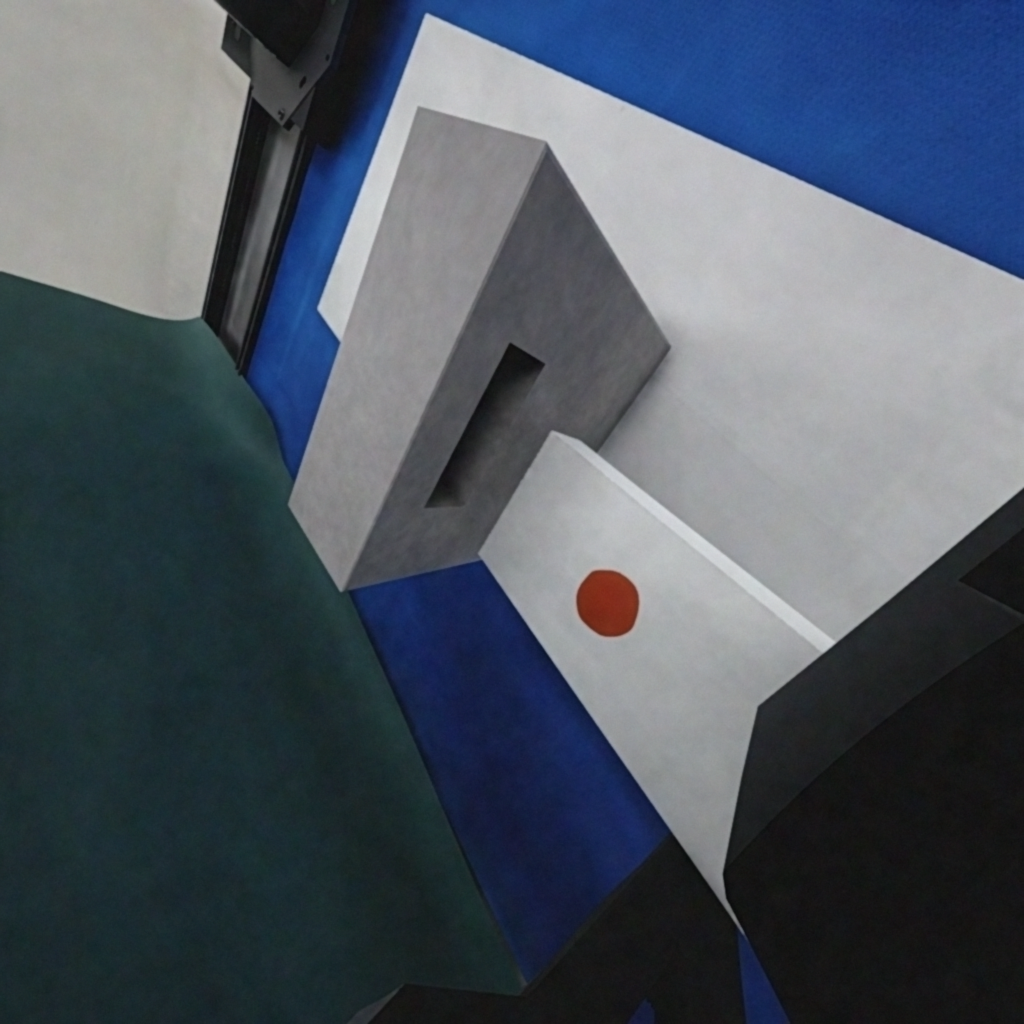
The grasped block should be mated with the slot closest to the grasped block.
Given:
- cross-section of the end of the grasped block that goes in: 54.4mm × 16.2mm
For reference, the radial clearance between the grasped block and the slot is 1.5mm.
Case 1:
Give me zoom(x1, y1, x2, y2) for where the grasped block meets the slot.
zoom(300, 200, 870, 770)
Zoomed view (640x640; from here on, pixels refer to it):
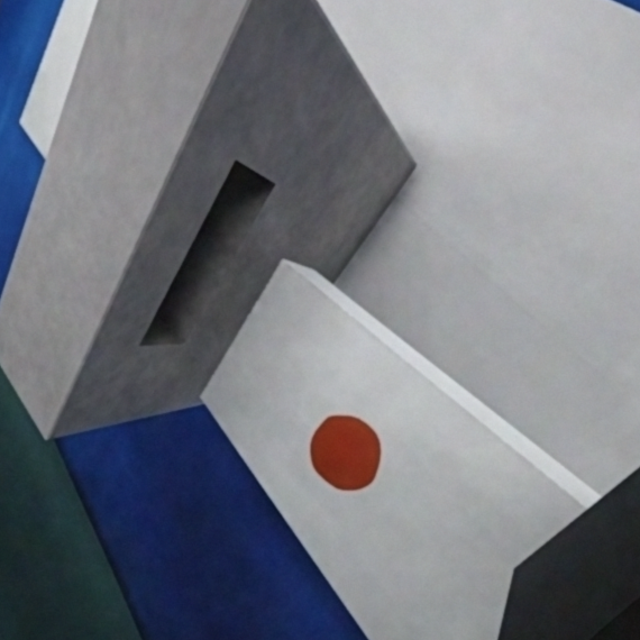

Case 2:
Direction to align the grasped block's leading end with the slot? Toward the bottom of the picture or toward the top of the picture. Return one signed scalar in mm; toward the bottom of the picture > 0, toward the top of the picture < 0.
-5

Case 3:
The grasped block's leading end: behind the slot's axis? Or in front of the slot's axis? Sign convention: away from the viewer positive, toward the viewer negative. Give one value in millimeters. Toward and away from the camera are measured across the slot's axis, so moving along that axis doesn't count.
25

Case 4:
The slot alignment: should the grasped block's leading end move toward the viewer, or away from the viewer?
toward

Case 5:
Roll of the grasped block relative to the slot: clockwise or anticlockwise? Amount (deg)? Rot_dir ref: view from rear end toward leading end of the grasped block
anticlockwise, 2 degrees

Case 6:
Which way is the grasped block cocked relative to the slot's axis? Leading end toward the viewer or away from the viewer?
away

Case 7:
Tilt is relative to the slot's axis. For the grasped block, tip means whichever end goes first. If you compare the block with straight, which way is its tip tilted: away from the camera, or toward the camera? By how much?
Away from the camera, 10 degrees
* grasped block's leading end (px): (254, 335)
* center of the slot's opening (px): (205, 267)
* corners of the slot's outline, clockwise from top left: (235, 159), (275, 184), (183, 344), (139, 345)
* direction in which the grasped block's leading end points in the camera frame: [-0.53, -0.62, 0.57]
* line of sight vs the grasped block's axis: 55 degrees
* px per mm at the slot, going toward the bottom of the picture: 3.5
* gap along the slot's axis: 15 mm
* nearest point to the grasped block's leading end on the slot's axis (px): (237, 296)
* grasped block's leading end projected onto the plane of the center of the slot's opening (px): (226, 309)
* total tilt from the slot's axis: 11 degrees
